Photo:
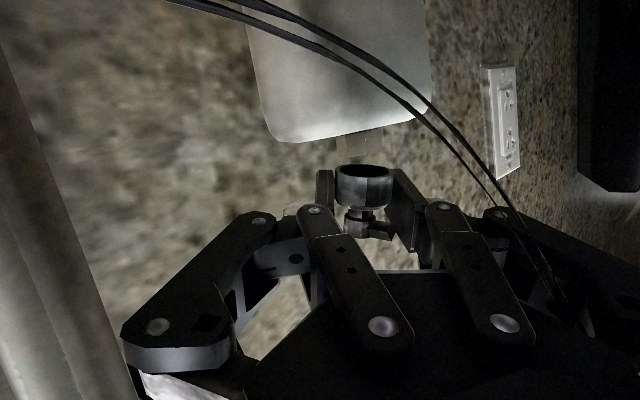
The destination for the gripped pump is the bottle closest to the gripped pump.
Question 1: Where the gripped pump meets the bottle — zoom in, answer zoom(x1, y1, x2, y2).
zoom(280, 130, 430, 280)
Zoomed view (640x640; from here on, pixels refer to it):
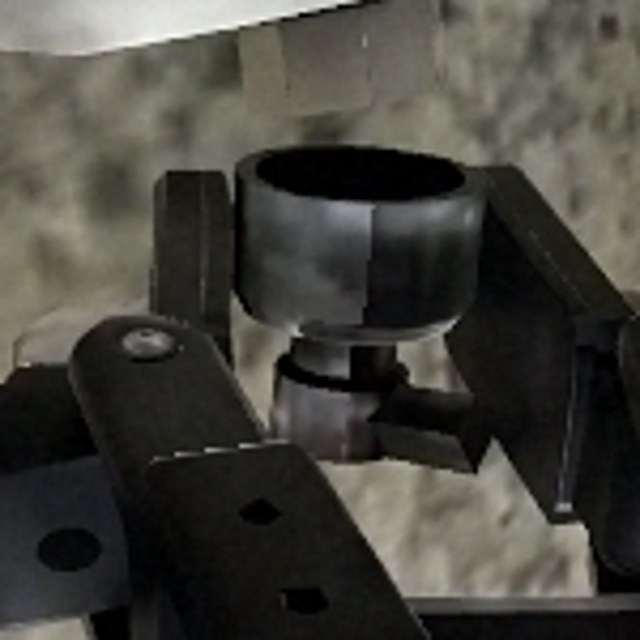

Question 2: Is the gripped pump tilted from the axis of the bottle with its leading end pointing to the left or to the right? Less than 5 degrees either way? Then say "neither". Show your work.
Leading end at (359, 167)
30 mm back along its center line: (335, 434)
If it were straight, that would be at (398, 446)
The difference has a component of 61.1 px to the left
At about 9.41 px/mm, that's 61.1 / 9.41 = 6.5 mm
Its back end leans asin(6.5 / 30) = 13° that way, so its leading end points to the right
So: Right

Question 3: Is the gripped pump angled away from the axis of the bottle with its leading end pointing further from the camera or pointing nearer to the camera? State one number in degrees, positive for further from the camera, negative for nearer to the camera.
-7
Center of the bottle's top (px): (349, 98)
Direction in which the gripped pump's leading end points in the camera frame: [0.04, -0.93, -0.36]
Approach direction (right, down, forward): [-0.16, -0.96, -0.22]
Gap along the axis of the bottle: 7.6 mm
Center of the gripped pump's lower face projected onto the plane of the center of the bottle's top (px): (349, 93)
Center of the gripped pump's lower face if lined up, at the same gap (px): (359, 174)
